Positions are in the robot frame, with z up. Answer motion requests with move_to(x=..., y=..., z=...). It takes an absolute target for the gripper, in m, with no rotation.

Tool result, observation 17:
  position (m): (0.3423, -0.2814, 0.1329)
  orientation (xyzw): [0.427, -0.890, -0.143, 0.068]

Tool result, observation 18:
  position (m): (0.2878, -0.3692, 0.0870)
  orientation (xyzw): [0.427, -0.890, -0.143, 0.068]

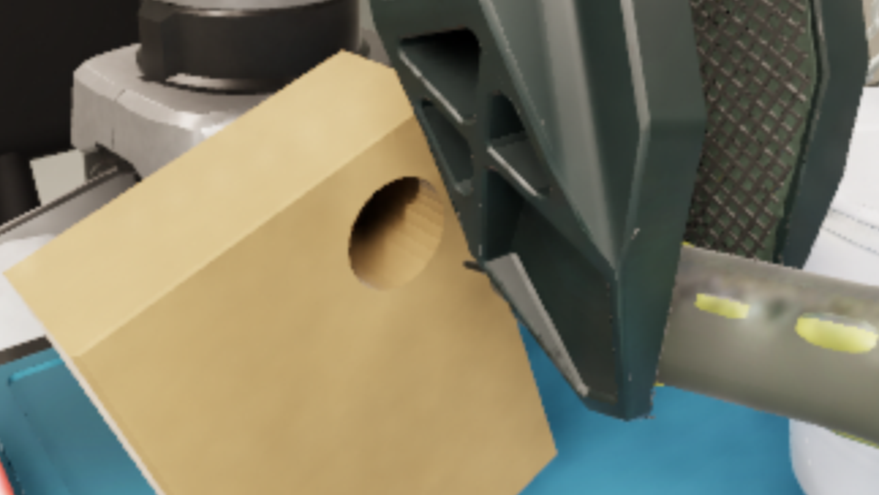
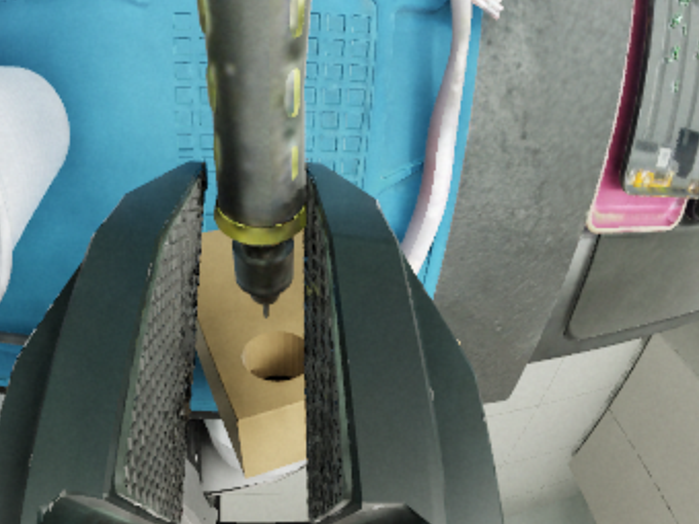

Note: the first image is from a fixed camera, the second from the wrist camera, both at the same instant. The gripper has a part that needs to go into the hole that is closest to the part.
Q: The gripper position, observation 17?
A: (0.3423, -0.2814, 0.1329)
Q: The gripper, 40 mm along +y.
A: move_to(x=0.2878, y=-0.3292, z=0.0870)
